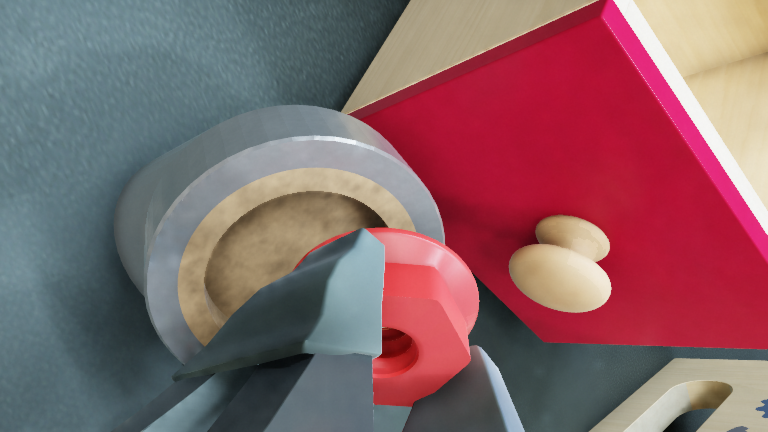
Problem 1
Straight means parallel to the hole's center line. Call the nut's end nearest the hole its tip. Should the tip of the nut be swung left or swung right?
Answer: It should be swung left.
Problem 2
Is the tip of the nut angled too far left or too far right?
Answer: Too far right
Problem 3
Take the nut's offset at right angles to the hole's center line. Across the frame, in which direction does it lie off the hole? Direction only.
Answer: right
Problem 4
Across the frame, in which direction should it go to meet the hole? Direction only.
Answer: left
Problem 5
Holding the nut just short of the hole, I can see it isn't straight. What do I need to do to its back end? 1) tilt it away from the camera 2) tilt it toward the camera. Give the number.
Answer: 2
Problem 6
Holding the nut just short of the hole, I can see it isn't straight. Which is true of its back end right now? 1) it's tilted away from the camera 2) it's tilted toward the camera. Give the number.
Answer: 1
